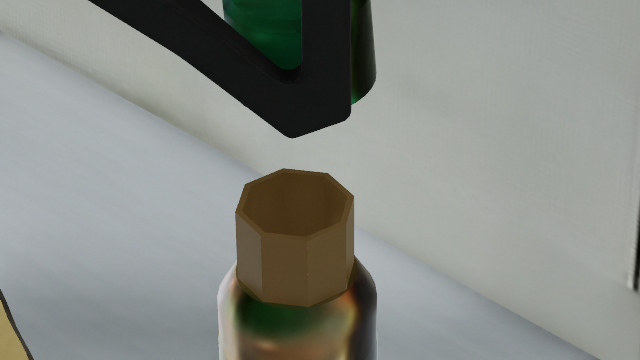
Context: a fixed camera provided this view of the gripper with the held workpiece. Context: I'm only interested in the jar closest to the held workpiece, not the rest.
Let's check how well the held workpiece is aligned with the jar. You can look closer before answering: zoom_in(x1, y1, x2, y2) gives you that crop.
zoom_in(100, 0, 450, 350)
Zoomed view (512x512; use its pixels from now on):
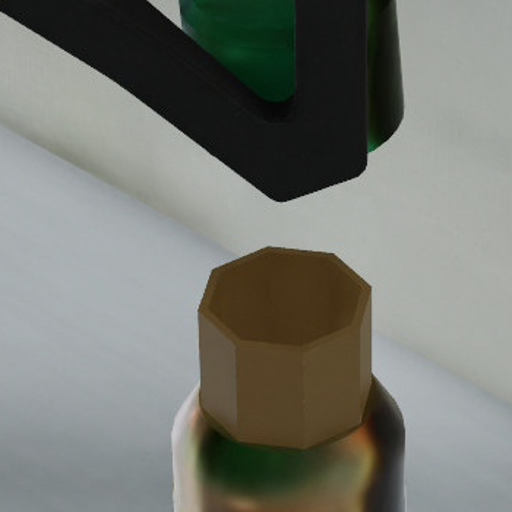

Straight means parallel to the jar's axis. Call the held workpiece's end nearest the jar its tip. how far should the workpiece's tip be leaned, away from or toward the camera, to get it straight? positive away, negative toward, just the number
+4°

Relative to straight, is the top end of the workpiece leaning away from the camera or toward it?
It leans 4 degrees away from the camera.

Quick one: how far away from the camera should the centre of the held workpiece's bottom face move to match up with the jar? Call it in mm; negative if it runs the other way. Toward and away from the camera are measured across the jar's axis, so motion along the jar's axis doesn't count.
-3

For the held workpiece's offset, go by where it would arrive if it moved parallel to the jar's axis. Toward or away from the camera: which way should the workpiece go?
Toward the camera

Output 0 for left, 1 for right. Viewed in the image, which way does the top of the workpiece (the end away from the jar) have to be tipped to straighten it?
1

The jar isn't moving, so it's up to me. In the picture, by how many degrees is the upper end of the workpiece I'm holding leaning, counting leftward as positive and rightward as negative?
3°

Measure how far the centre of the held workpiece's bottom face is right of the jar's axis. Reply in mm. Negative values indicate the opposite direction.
3

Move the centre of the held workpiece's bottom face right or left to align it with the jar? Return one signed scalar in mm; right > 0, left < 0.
-3
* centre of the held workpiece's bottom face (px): [298, 115]
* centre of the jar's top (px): [284, 297]
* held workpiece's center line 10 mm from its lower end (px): [293, 56]
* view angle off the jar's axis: 52 deg
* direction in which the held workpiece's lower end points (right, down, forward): [0.08, 0.83, 0.55]
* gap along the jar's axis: 31 mm
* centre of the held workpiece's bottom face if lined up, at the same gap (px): [279, 129]
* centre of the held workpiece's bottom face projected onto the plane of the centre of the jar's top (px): [303, 283]
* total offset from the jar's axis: 5 mm
